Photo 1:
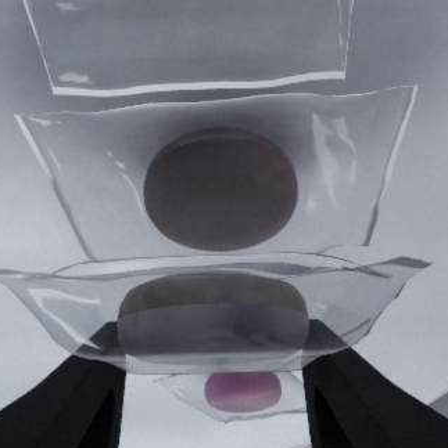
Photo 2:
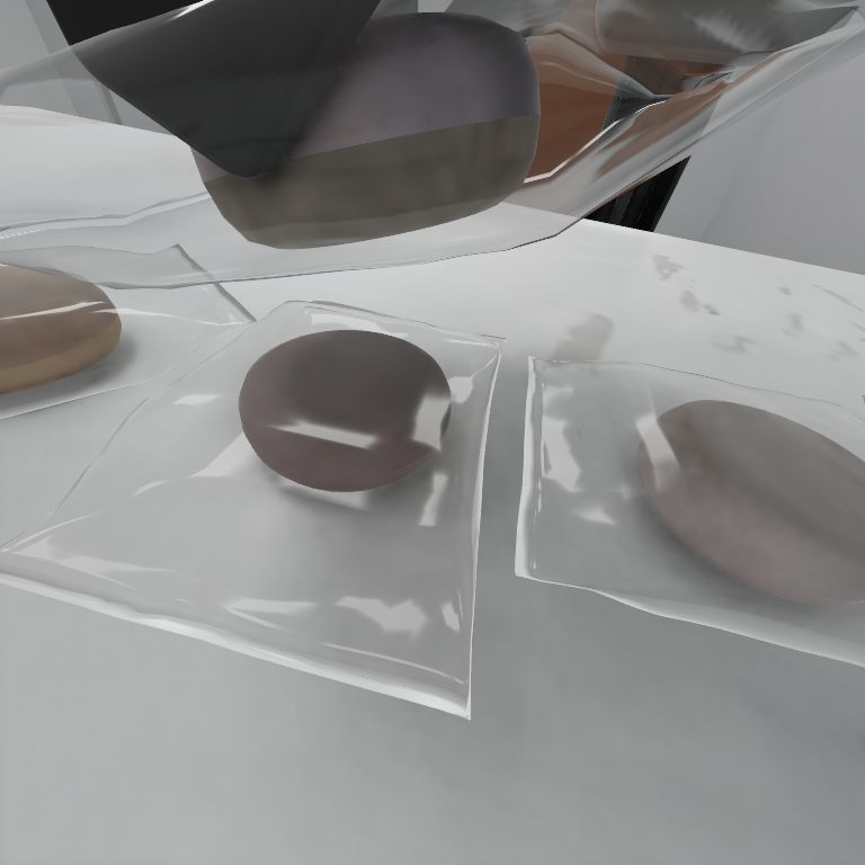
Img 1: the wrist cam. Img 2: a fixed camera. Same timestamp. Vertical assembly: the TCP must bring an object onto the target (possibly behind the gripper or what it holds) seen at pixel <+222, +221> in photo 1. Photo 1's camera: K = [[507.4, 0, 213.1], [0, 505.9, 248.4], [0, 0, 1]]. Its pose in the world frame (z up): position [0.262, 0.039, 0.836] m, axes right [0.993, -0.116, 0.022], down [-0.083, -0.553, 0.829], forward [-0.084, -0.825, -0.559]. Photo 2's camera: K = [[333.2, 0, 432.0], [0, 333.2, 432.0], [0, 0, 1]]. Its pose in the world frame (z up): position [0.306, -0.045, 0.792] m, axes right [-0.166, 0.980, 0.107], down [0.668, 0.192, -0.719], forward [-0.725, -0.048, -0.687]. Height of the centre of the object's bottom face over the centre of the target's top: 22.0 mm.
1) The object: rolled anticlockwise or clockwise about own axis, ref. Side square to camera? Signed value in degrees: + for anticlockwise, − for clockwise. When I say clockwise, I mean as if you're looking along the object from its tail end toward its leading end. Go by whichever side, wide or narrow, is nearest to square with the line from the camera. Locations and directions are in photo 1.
1.5
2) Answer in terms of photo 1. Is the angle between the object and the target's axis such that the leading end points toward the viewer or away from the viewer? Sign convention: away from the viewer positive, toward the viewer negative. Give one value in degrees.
-15.6
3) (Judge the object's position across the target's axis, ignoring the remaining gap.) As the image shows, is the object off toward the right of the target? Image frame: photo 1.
No
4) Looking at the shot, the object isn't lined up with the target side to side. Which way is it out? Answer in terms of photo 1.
Left
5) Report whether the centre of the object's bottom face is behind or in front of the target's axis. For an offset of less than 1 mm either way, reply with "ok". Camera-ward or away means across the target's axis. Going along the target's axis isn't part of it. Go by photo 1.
In front
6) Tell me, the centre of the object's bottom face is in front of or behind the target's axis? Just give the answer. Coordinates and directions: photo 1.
In front
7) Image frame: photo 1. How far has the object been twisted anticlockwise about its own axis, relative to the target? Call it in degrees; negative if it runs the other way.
-1.7
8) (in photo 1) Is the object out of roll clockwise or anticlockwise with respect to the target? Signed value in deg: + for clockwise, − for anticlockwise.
1.7
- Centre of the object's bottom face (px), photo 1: (211, 283)
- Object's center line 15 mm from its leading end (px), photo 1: (213, 350)
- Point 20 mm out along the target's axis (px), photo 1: (224, 288)
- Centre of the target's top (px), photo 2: (349, 362)
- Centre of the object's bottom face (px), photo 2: (385, 233)
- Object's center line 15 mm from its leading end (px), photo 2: (355, 91)
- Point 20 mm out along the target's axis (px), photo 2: (341, 246)
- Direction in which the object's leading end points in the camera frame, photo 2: [0.15, 0.76, 0.63]
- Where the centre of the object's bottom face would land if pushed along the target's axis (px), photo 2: (384, 361)
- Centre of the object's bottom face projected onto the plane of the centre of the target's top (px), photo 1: (209, 207)
